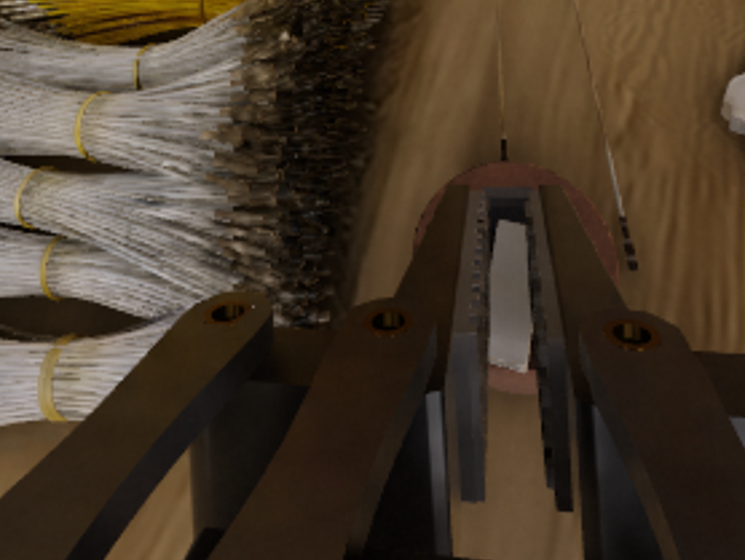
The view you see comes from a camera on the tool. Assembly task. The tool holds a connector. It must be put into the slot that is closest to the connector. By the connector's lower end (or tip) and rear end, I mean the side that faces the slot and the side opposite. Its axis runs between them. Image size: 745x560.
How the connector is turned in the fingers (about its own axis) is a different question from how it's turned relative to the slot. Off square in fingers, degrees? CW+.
+12°
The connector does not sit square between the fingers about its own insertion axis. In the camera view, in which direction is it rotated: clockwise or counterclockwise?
Clockwise
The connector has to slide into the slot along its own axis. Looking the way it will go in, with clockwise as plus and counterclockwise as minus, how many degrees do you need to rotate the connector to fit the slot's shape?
-12°
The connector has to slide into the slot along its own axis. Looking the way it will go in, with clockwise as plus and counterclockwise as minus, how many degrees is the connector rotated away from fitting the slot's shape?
+12°
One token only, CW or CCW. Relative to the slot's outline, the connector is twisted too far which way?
CW
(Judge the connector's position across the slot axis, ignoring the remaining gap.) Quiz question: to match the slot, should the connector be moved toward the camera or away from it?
Away from it
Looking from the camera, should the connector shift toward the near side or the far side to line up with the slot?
Far side
